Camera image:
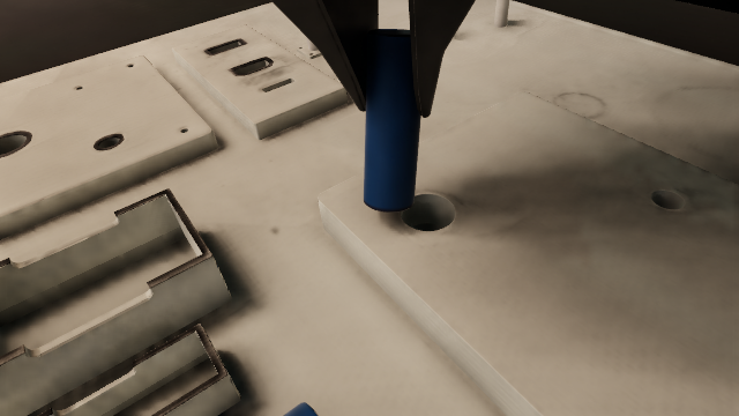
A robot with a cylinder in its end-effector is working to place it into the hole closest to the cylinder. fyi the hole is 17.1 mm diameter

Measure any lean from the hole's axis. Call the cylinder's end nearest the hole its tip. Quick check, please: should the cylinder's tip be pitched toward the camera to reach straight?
No
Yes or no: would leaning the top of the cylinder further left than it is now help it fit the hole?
yes
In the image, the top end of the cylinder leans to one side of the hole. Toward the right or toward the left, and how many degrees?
Toward the right, 5°
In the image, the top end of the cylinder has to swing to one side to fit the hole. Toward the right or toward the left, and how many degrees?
Toward the left, 5°
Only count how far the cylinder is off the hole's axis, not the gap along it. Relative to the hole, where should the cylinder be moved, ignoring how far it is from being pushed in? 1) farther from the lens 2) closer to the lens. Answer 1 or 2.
1
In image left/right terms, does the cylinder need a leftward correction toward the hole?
No
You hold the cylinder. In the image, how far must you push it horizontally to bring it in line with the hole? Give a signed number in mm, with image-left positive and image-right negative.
-12.1 mm
